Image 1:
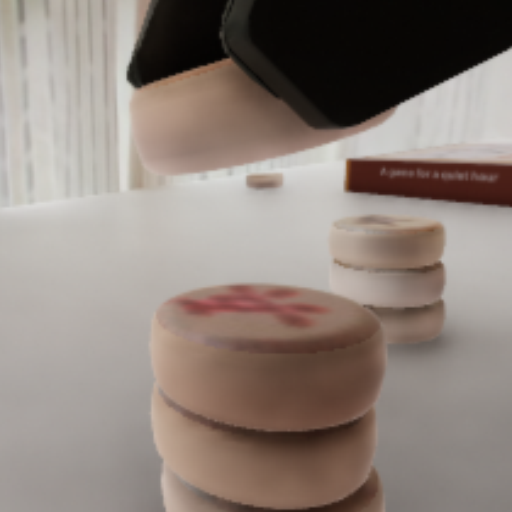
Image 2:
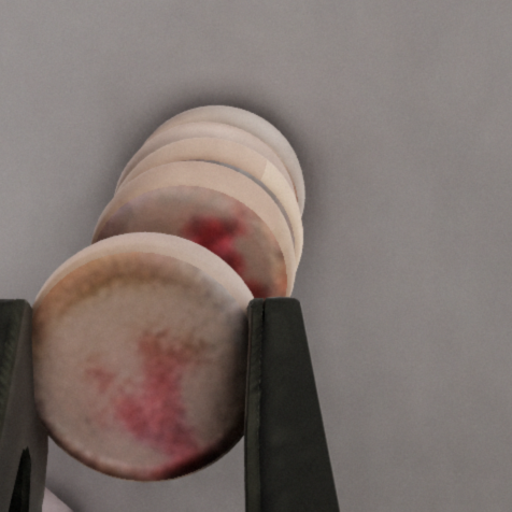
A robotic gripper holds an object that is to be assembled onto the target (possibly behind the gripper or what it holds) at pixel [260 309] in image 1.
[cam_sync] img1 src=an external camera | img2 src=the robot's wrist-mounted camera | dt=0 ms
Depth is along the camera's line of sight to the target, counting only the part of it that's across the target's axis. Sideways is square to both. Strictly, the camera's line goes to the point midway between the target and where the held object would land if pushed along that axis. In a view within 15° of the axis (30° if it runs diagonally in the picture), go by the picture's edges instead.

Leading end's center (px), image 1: (262, 147)
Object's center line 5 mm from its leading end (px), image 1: (254, 102)
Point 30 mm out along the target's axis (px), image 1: (263, 52)
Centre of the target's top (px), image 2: (186, 280)
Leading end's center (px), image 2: (149, 343)
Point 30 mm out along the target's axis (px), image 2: (153, 396)
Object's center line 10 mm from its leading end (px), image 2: (139, 369)
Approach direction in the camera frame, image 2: [0.20, -0.35, 0.91]
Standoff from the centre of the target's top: 1.98 cm
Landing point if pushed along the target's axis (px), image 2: (171, 272)
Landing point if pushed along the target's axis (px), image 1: (260, 314)
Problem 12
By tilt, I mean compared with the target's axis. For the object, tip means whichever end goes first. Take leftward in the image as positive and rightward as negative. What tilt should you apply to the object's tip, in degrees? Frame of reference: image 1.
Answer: 11°
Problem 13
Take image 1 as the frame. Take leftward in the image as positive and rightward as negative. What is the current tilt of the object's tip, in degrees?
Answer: -11°
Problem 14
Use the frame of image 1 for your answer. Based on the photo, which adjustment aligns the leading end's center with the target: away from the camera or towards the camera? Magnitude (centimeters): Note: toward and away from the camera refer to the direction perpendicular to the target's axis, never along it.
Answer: 0.21 cm away
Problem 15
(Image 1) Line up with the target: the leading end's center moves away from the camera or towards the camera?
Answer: Away
